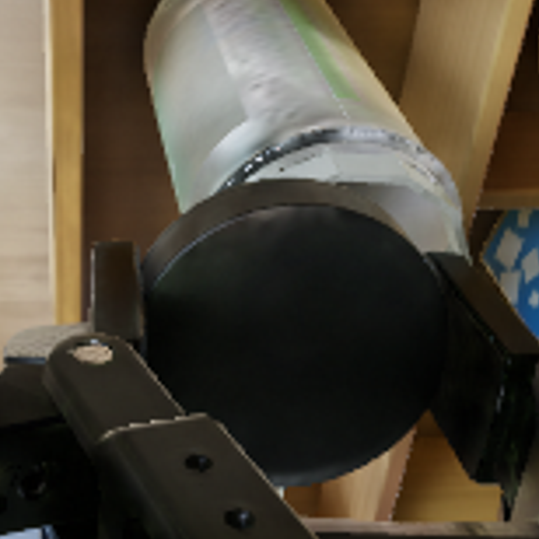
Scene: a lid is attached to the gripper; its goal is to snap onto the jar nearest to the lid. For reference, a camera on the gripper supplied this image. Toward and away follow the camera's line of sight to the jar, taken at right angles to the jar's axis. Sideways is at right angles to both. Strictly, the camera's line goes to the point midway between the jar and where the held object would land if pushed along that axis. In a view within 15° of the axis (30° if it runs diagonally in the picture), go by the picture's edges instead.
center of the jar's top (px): [341, 285]
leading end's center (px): [276, 321]
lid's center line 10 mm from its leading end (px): [288, 350]
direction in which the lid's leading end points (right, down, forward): [-0.03, -0.41, 0.91]
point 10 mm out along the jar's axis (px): [358, 322]
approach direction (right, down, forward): [-0.07, -0.59, 0.80]
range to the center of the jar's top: 17.1 cm
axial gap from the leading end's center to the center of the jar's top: 0.0060 m
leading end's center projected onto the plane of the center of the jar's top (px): [269, 300]
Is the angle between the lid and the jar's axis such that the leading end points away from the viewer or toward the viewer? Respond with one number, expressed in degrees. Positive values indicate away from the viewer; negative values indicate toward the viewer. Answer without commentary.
12
